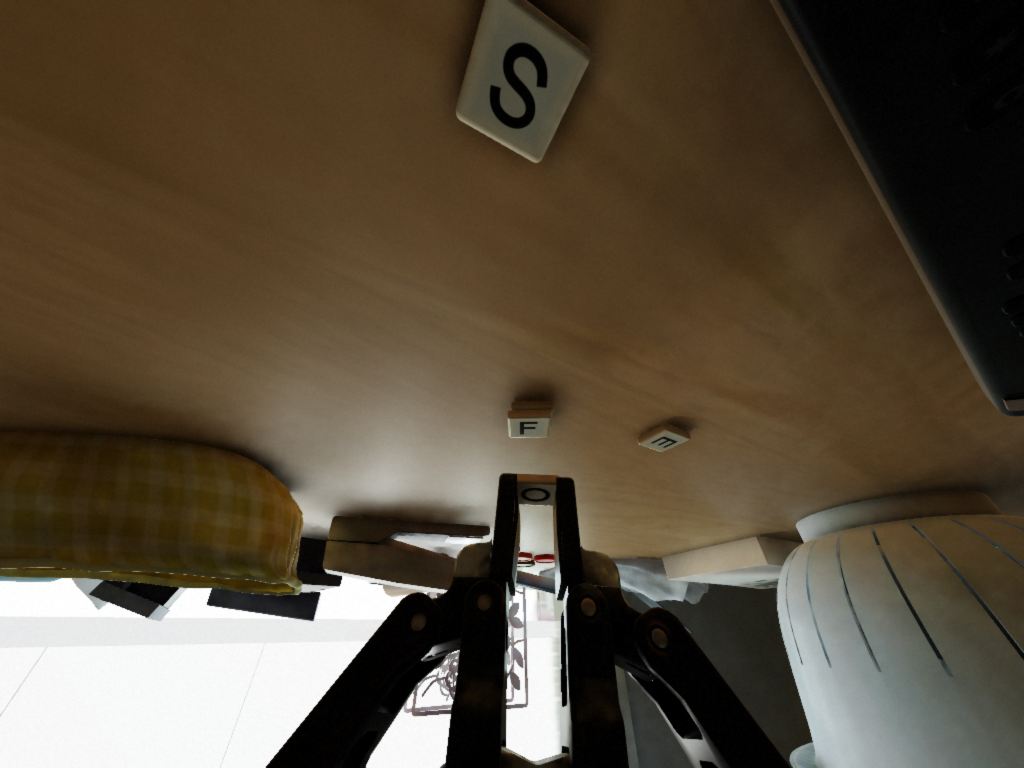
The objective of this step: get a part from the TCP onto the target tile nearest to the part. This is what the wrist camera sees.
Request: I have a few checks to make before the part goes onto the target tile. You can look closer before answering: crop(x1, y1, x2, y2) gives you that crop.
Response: crop(480, 410, 600, 530)
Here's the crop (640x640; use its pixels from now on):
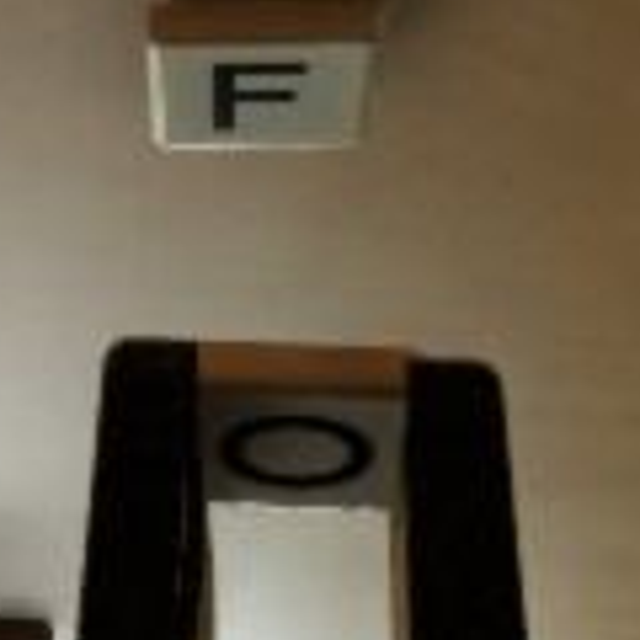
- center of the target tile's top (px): (261, 97)
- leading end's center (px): (296, 404)
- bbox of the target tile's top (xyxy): [144, 36, 382, 152]
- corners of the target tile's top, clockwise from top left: (144, 40), (382, 36), (366, 149), (151, 152)
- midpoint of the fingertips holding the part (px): (296, 413)
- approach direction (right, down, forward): [0.00, -0.79, 0.61]
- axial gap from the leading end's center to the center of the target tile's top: 24.3 mm
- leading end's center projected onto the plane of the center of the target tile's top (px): (283, 126)
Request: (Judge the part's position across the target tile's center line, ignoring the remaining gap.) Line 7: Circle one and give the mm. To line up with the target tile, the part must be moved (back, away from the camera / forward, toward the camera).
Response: Forward, toward the camera, 5.1 mm
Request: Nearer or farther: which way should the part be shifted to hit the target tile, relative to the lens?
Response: Nearer
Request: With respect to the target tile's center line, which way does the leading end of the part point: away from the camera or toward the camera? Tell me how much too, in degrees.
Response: away, 10°
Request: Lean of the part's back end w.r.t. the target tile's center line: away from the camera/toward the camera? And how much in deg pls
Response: toward, 10°
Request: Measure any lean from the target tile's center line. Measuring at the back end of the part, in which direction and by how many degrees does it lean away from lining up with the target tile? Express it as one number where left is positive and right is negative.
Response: +3°
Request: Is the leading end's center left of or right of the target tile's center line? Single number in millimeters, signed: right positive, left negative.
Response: 1.8
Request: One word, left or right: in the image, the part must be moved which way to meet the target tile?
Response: left
